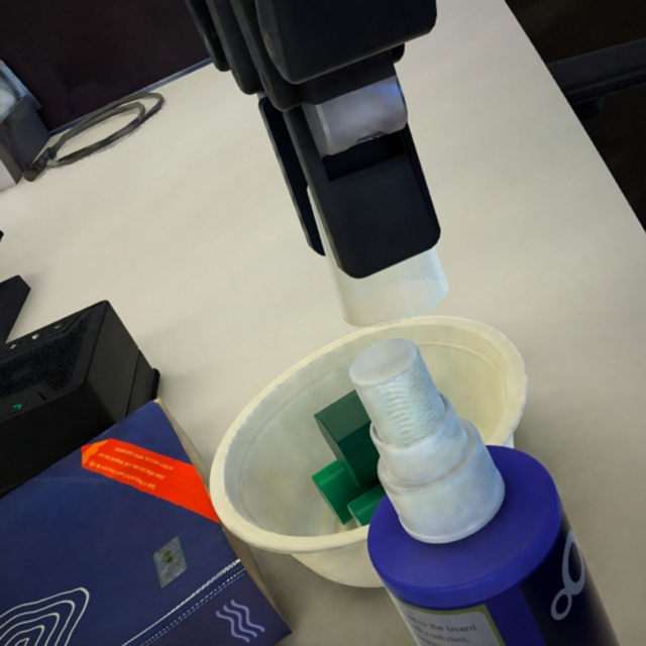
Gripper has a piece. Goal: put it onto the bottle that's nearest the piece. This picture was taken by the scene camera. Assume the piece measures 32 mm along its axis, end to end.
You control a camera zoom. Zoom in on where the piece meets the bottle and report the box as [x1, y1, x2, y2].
[280, 210, 510, 440]
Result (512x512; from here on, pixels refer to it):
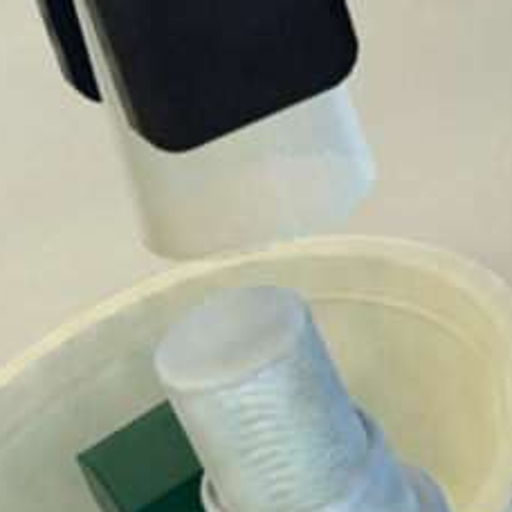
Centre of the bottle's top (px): (228, 332)
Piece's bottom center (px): (257, 204)
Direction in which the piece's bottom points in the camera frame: [0.31, 0.88, 0.35]
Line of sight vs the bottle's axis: 59°
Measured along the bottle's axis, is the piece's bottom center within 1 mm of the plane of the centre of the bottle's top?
No
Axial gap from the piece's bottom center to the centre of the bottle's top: 12 mm
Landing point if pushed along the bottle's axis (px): (300, 294)
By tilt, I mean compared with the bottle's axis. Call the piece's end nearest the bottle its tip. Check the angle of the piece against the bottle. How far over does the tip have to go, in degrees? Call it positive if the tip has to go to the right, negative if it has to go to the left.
+7°
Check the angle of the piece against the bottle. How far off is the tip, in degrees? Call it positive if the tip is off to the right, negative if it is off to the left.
-7°
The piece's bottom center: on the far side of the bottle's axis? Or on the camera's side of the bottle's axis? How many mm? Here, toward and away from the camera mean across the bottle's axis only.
1 mm to the far side
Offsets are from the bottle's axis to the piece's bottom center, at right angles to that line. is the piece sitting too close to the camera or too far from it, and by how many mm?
too far from the camera, 1 mm
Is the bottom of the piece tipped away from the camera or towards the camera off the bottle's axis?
Towards
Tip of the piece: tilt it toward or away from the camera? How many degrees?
Away, 7°
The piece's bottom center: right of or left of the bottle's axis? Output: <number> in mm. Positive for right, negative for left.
8
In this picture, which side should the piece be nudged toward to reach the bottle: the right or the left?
It should be nudged toward the left.
